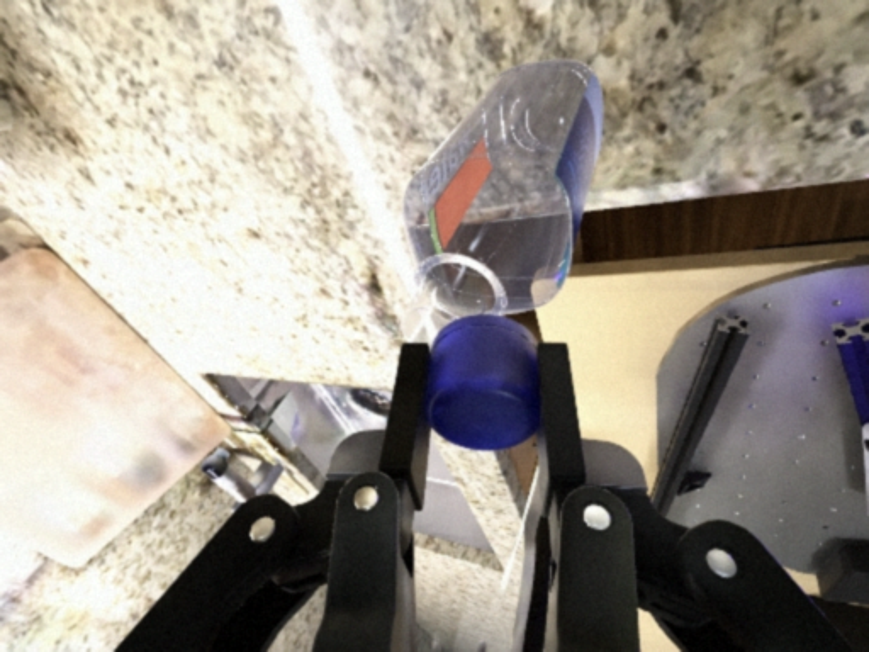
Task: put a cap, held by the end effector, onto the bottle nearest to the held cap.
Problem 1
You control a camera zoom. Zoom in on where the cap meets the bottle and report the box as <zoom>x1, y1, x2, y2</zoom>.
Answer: <zoom>320, 250, 630, 560</zoom>
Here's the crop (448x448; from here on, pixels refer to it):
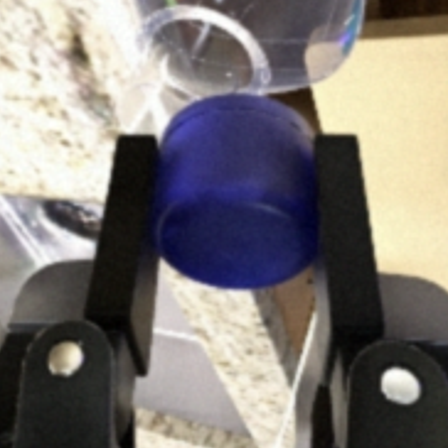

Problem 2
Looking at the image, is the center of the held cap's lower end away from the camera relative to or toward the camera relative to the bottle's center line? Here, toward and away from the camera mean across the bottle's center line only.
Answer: toward

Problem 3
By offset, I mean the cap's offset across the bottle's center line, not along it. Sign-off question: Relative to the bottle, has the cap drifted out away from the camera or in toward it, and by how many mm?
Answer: In toward the camera, 6.2 mm

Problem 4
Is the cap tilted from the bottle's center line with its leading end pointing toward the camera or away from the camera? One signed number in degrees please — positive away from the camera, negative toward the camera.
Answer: +8

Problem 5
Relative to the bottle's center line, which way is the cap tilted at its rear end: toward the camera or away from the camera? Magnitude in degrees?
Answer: toward, 8°
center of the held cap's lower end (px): [237, 151]
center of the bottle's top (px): [170, 122]
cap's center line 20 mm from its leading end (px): [235, 233]
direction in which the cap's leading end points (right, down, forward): [0.10, -0.67, 0.73]
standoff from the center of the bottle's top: 4.8 mm
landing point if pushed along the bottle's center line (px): [244, 134]
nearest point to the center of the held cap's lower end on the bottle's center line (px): [162, 138]
